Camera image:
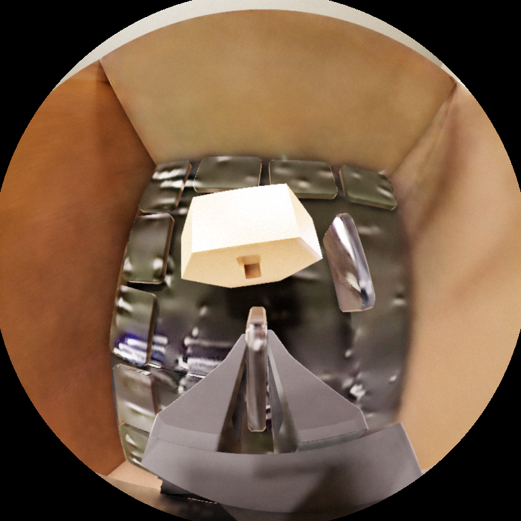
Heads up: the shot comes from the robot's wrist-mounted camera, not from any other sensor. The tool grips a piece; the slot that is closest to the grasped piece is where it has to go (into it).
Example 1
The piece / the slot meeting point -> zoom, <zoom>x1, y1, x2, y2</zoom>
<zoom>140, 221, 440, 521</zoom>
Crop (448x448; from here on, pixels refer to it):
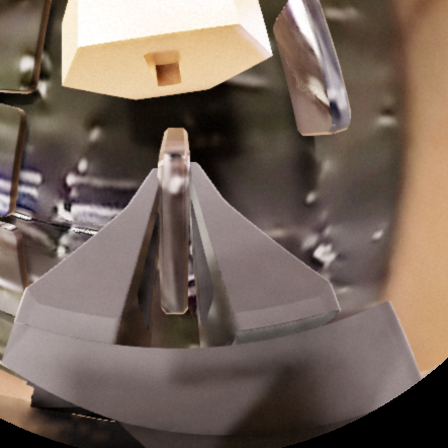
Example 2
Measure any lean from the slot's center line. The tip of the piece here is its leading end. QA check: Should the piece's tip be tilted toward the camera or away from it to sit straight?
The tip should be tilted 14° away from the camera.
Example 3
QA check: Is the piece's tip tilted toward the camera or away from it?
The tip is tilted 14° toward the camera.
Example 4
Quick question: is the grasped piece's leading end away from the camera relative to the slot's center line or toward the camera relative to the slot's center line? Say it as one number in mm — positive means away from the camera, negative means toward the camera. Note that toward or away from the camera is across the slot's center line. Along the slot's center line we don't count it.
0
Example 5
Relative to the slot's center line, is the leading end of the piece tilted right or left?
right
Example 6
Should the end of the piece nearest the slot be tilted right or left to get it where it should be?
left
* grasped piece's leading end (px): (175,136)
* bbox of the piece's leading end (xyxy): [161, 125, 188, 152]
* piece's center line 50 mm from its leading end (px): (175,229)
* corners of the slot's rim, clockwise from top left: (142,53), (180,48), (181,83), (157,86)
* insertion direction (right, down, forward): [-0.14, -0.95, 0.29]
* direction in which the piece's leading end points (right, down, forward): [0.00, -1.00, 0.05]
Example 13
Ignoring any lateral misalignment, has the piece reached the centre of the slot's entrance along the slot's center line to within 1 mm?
no
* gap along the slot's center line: 31 mm
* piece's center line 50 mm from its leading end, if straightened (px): (191,239)
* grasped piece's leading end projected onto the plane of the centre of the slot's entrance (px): (166,72)
